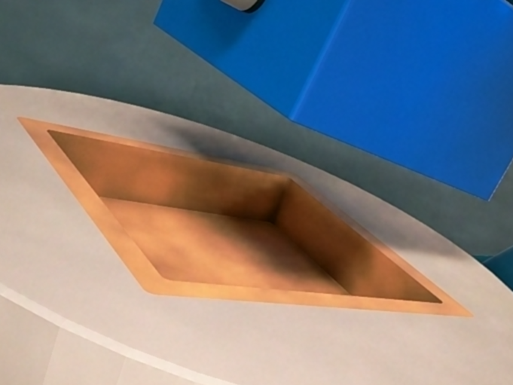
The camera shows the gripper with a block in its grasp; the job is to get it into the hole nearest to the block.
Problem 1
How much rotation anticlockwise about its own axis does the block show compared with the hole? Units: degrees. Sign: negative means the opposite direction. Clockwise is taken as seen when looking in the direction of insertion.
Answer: 1
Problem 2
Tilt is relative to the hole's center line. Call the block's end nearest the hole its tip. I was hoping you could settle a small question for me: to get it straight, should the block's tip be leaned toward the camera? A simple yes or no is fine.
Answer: No
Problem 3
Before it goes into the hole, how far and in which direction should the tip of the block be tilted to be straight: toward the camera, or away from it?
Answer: 4° away from the camera
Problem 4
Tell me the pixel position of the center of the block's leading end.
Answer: [320, 112]
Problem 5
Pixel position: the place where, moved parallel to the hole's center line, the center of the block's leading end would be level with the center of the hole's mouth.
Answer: [289, 194]
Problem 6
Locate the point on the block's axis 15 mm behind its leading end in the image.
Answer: [351, 51]
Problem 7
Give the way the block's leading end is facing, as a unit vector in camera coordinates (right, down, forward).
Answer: [-0.45, 0.85, 0.28]
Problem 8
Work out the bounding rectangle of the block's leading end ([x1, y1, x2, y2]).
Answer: [150, 22, 490, 202]
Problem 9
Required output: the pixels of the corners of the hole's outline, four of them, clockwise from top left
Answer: [45, 128], [289, 177], [445, 303], [164, 279]
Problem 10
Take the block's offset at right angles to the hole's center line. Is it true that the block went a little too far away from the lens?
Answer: Yes
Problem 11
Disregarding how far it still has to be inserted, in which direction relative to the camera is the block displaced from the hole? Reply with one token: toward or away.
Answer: away
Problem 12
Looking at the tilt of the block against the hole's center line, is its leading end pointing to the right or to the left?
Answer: Left
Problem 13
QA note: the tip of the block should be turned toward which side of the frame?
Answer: Right
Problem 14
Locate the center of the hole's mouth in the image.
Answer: [242, 215]
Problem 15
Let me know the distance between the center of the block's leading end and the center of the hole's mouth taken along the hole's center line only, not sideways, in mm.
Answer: 21 mm
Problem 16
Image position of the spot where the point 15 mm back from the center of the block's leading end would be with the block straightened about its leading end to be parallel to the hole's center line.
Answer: [345, 49]
